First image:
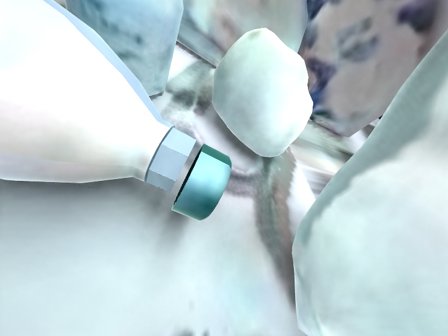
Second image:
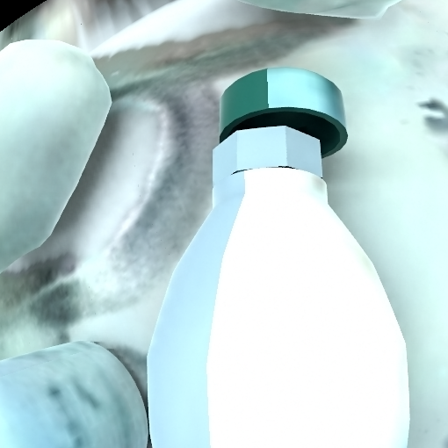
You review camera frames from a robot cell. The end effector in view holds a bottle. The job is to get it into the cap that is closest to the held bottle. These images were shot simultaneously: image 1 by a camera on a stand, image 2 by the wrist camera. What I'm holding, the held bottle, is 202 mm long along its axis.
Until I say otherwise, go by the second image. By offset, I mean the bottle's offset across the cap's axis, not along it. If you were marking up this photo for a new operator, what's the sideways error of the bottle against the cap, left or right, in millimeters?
Left, 4.3 mm
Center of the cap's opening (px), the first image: (187, 175)
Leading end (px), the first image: (184, 164)
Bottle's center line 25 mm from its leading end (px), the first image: (132, 140)
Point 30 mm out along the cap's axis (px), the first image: (124, 146)
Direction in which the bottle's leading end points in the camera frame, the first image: [0.87, 0.44, 0.22]
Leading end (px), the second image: (267, 151)
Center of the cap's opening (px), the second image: (283, 140)
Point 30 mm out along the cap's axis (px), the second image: (288, 241)
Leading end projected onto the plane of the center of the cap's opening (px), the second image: (267, 140)
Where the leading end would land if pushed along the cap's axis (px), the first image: (191, 168)

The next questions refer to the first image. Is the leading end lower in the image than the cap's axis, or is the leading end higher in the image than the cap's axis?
Higher

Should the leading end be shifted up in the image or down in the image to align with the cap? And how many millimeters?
Down, 3.9 mm
